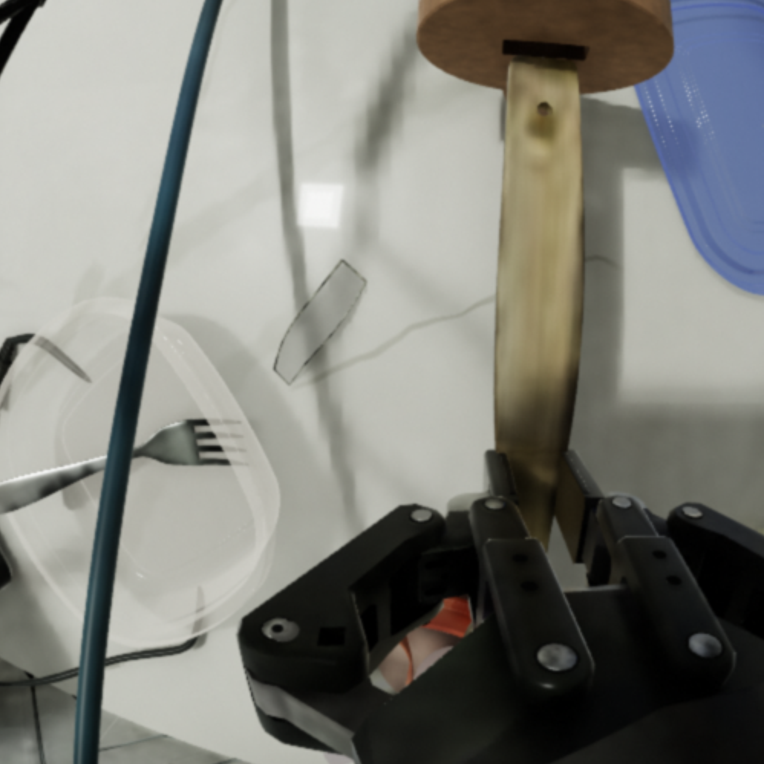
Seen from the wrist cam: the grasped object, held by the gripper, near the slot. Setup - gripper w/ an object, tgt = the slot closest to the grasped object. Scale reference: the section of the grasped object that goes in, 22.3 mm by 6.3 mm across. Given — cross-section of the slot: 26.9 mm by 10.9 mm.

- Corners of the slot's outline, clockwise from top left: (502, 39), (590, 46), (584, 60), (501, 54)
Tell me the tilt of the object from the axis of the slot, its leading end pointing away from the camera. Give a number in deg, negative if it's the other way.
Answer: 0.7
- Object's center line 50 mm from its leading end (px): (537, 203)
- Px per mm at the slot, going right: 3.2
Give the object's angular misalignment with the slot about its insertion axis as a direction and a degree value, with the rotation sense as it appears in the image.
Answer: clockwise 5.2 deg
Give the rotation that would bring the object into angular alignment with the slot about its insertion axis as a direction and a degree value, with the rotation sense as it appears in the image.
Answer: anticlockwise 5.2 deg
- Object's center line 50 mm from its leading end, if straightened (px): (540, 203)
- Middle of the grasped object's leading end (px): (543, 60)
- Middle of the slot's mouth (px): (545, 49)
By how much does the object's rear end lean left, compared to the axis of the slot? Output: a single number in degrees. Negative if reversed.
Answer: 1.3
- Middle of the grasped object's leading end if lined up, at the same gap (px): (545, 55)
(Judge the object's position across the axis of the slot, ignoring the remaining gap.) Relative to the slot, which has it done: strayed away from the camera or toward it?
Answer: away
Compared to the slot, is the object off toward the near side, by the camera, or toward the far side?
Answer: Toward the far side, 4 mm.
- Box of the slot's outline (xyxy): [501, 39, 590, 60]
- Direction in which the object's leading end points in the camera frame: [0.06, -0.97, -0.25]
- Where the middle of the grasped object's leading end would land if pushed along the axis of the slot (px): (543, 54)
